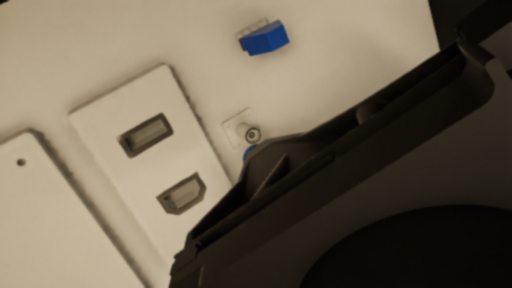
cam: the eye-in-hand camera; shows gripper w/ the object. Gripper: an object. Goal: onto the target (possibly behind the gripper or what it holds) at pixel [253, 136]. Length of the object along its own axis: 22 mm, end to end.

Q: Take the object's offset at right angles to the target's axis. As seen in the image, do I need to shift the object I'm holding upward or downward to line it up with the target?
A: upward
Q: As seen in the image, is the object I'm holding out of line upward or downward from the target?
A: downward
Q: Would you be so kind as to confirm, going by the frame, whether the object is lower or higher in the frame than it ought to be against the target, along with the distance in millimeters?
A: Lower, 7.5 mm
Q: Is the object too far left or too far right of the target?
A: left
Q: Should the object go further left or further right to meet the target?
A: right
